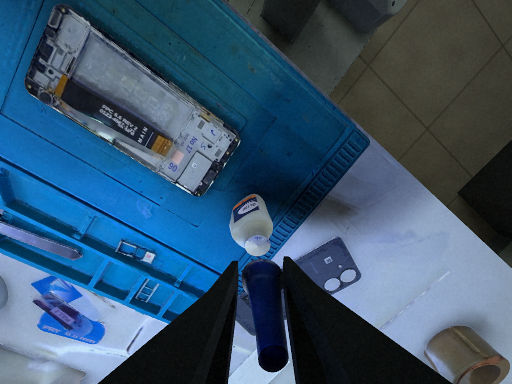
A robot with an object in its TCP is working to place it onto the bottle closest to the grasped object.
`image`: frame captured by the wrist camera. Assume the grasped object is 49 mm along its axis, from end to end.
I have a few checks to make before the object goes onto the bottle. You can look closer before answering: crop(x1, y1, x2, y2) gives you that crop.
crop(150, 134, 400, 384)
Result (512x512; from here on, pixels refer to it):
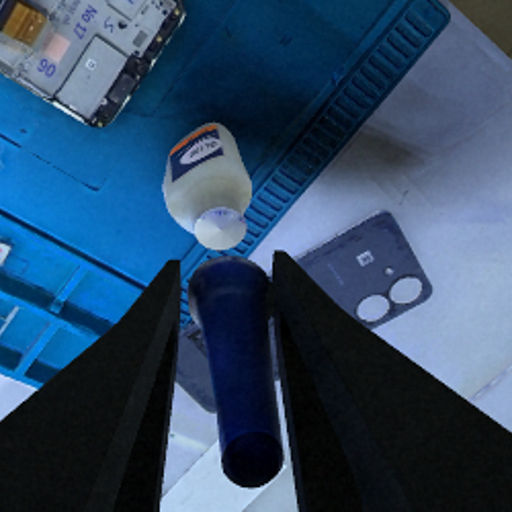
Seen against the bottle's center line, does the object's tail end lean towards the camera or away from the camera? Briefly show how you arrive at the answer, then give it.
If it were straight, the object would be seen about 41° from end-on
It's seen about 32° from end-on
Its tail end leans 41 - 32 = 9° towards the camera, so its leading end points away from the camera
=> Towards
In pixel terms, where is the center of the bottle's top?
(220, 229)
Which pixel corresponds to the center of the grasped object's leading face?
(229, 290)
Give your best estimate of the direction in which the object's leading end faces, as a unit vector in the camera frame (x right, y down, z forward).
[-0.05, -0.14, 0.99]
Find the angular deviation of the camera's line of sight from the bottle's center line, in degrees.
33
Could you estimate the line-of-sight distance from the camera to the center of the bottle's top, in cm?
14.1 cm
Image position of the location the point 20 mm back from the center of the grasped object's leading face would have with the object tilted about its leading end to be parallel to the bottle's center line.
(239, 354)
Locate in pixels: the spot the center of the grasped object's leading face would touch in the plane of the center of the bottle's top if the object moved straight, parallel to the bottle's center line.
(219, 230)
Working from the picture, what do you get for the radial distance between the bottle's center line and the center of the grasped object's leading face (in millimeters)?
0.3
